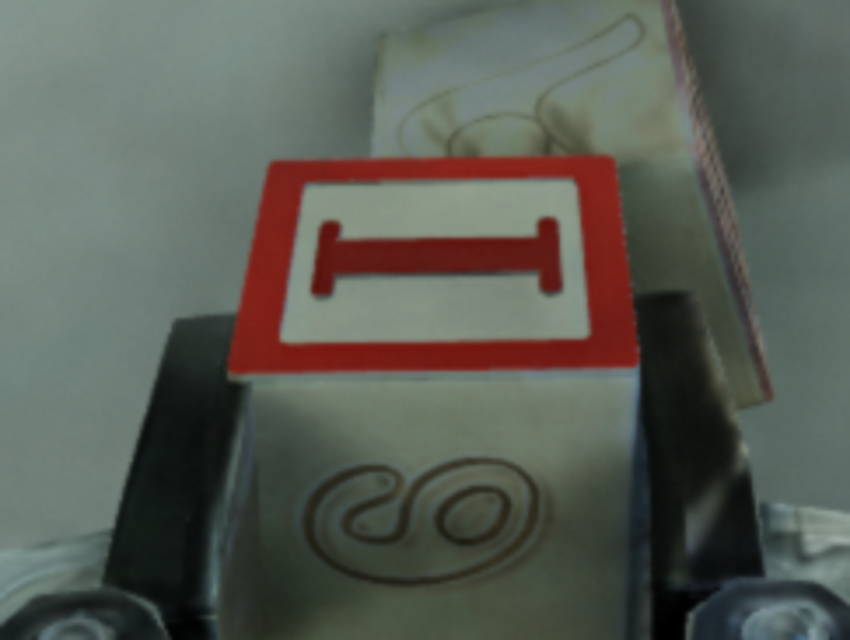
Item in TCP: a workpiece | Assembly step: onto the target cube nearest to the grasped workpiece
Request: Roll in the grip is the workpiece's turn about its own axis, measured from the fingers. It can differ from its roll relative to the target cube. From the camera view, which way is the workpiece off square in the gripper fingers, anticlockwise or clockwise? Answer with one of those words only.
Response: clockwise

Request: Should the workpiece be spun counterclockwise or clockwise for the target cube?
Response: Counterclockwise

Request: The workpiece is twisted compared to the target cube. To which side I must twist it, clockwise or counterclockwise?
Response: Counterclockwise

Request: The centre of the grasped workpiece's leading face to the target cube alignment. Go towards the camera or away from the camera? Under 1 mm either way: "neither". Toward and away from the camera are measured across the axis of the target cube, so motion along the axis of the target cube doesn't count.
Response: away

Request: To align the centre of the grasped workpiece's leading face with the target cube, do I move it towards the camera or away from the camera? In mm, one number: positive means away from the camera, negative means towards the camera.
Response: 4

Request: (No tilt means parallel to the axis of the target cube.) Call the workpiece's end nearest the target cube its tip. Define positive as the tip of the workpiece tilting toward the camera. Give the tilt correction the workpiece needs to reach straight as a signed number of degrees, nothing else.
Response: 5

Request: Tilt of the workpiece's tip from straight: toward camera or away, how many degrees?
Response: Away, 5°
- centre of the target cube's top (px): [576, 319]
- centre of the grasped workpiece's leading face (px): [441, 305]
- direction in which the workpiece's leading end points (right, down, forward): [0.00, -0.37, 0.93]
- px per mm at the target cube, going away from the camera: 8.7
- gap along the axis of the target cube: 2 mm
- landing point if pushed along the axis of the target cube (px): [441, 287]
